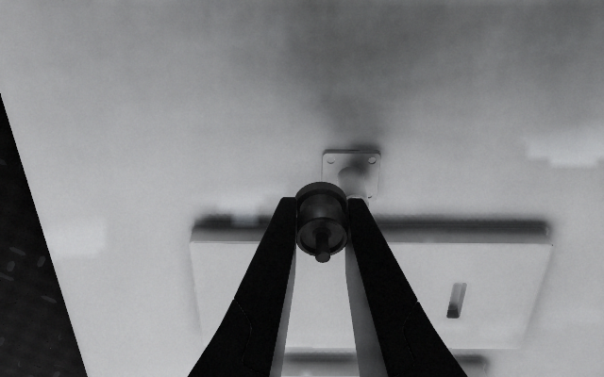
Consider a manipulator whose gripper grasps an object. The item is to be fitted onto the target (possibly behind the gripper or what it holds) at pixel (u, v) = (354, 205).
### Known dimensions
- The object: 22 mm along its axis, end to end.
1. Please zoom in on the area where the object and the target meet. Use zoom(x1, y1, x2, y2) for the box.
zoom(260, 100, 440, 280)
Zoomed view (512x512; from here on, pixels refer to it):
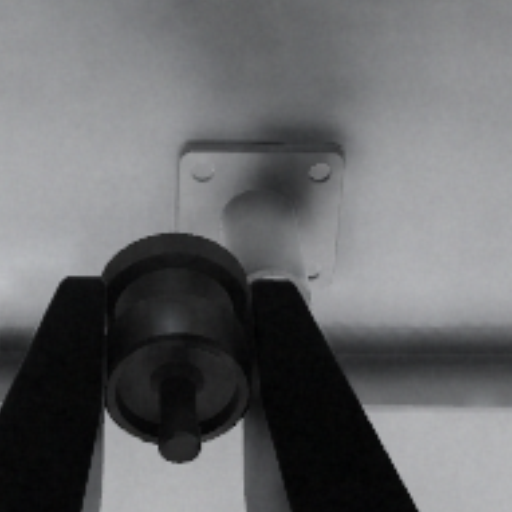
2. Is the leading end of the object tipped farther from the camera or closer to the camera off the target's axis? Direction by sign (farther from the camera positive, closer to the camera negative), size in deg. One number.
-4
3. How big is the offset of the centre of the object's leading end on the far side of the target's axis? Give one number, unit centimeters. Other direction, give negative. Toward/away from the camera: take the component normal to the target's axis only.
-0.4
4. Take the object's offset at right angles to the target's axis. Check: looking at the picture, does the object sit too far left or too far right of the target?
Too far left
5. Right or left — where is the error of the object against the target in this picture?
Left
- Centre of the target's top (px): (269, 301)
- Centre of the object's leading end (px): (172, 291)
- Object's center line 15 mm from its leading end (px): (177, 393)
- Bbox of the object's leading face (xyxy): [97, 229, 248, 348]
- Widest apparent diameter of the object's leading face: 152 px
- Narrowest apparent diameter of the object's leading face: 119 px
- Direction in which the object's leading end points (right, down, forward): [0.00, -0.60, 0.80]
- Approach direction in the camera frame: [0.00, -0.54, 0.84]
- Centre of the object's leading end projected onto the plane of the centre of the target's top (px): (172, 276)
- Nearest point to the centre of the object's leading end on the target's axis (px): (271, 316)
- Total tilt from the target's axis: 4°
